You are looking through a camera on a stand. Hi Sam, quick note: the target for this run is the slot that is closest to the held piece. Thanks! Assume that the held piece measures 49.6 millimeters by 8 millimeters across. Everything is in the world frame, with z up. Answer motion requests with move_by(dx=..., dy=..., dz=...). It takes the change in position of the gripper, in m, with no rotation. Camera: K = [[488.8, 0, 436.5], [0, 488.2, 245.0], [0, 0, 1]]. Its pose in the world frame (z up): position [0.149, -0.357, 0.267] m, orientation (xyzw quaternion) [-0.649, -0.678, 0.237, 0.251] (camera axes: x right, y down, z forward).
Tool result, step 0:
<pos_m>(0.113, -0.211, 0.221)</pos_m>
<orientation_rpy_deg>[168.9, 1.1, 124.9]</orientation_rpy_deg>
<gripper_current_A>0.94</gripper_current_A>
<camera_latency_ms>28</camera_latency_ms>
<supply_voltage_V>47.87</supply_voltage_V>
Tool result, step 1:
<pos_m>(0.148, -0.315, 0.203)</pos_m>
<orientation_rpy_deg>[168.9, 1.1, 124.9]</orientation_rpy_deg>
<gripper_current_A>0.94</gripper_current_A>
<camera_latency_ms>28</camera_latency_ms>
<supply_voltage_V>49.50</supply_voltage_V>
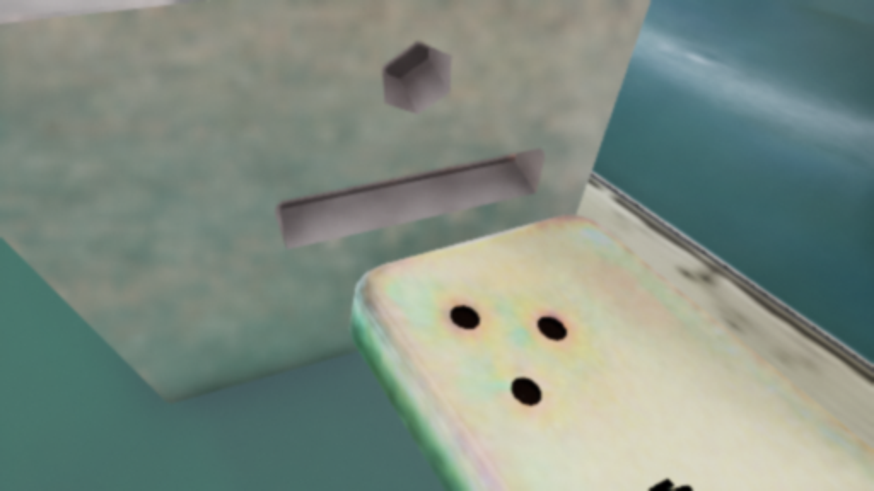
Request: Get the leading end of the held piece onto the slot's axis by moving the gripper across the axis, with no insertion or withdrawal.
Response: move_by(dx=0.001, dy=-0.003, dz=-0.007)

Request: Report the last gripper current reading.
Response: 0.94 A

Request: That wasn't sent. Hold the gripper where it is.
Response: move_by(dx=0.000, dy=0.000, dz=0.000)
